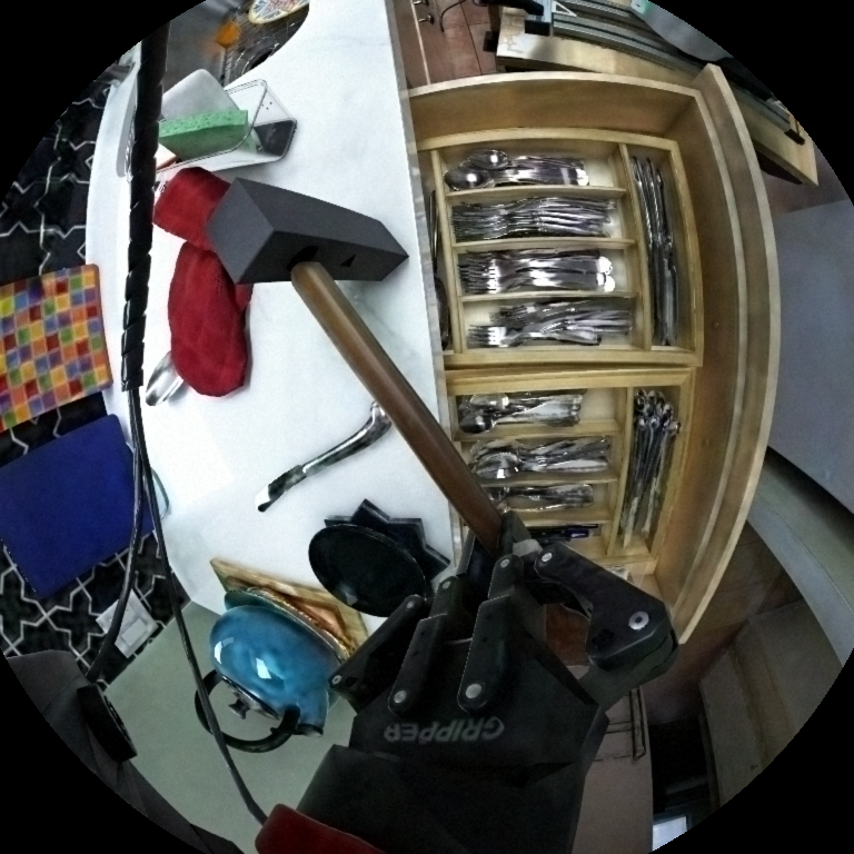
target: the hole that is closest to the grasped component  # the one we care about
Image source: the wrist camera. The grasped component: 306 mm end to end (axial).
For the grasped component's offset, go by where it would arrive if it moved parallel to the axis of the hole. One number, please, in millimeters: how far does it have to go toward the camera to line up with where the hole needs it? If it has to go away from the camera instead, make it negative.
+2.6 mm

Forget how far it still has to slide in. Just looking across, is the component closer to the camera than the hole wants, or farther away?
farther away

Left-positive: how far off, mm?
2.8 mm

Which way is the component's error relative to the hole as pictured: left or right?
Left
